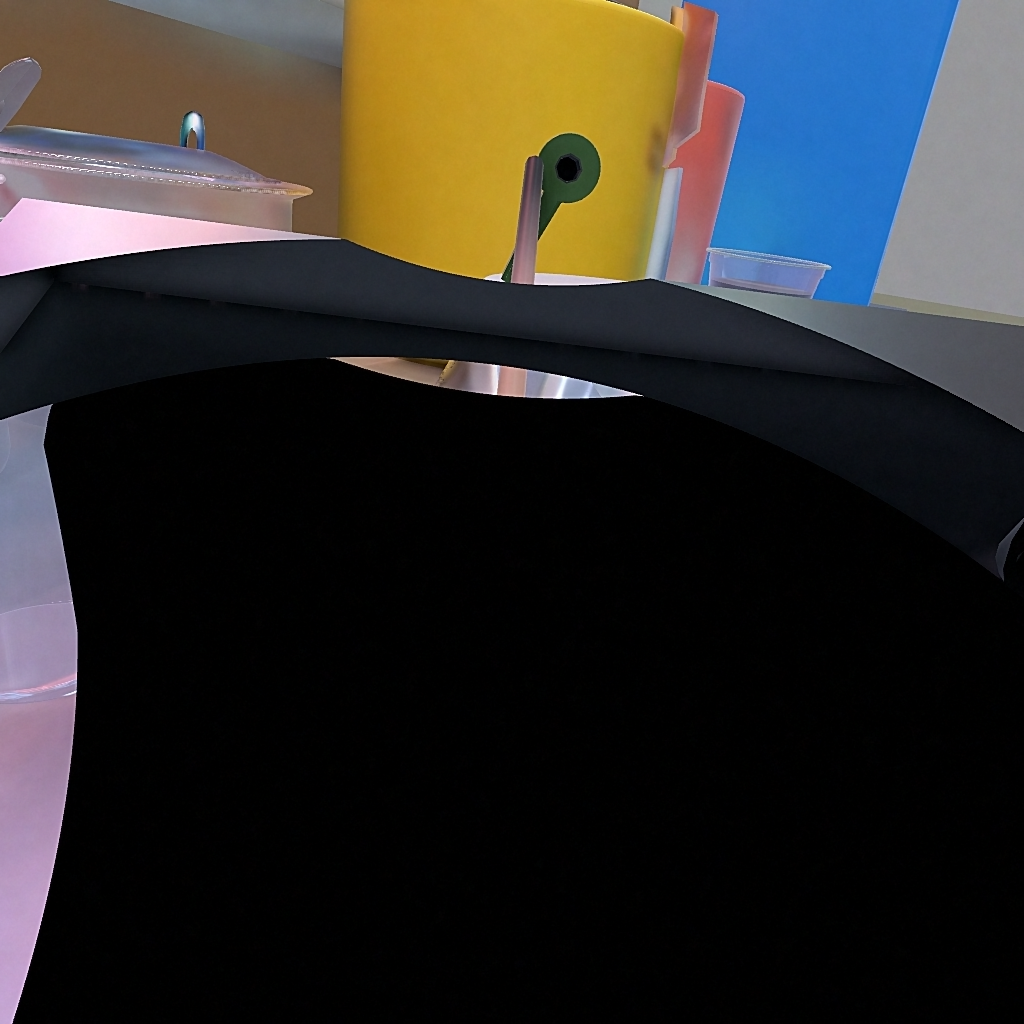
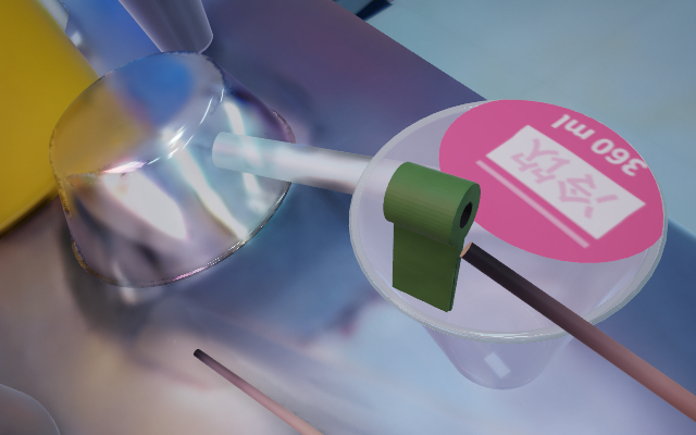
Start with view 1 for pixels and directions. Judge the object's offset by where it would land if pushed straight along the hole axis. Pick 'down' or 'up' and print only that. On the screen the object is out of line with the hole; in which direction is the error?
up

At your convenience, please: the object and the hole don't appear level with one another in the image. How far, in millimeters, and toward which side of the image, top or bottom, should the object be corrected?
Toward the bottom, 1.0 mm

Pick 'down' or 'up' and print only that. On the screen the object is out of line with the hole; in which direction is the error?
up

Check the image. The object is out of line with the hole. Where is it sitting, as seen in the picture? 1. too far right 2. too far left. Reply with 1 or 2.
2

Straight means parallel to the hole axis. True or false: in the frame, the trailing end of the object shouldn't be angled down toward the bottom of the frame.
True

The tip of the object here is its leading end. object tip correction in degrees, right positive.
-3

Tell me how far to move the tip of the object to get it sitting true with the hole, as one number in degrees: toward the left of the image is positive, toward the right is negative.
3°
